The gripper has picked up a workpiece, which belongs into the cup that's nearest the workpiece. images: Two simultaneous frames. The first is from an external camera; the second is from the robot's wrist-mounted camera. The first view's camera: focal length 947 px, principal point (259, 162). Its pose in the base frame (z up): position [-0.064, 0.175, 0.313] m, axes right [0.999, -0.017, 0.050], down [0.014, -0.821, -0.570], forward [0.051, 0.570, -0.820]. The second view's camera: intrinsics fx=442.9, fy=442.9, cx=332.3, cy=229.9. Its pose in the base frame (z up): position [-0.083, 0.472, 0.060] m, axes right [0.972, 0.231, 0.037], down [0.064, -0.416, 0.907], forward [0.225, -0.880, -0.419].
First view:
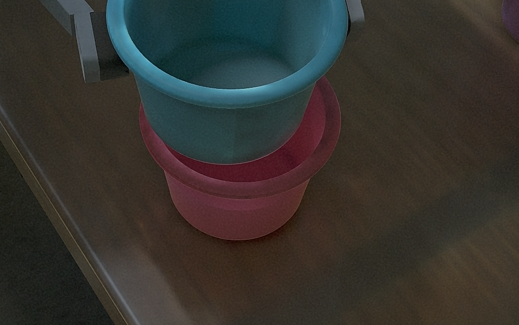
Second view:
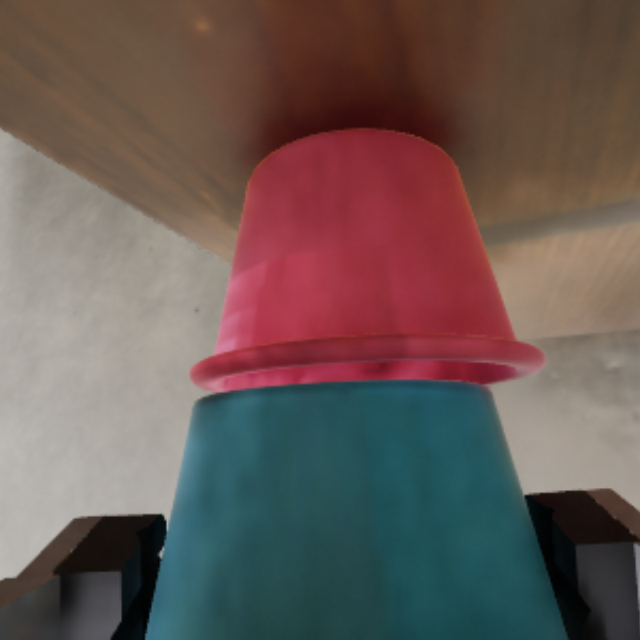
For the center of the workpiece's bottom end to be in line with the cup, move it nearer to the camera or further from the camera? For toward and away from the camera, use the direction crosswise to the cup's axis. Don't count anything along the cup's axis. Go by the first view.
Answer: Nearer

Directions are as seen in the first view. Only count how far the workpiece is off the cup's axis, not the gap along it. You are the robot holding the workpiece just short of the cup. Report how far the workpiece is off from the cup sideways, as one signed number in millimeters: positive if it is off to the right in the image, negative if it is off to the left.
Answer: -6 mm

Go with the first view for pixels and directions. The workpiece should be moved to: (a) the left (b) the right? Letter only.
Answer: b
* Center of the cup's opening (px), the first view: (240, 110)
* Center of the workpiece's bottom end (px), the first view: (224, 99)
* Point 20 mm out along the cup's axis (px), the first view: (242, 73)
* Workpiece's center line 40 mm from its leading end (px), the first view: (227, 20)
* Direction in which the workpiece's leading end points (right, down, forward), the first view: [-0.06, 0.57, 0.82]
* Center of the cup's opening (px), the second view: (364, 383)
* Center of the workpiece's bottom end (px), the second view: (342, 394)
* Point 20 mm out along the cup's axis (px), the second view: (371, 494)
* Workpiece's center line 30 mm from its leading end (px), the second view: (351, 581)
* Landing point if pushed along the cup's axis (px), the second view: (341, 382)
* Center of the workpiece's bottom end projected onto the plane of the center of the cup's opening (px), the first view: (224, 103)

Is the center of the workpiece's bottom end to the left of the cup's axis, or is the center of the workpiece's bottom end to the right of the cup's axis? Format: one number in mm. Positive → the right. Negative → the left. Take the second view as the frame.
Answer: -5

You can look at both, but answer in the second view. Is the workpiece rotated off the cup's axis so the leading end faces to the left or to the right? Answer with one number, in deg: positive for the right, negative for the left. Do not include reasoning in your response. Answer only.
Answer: 0
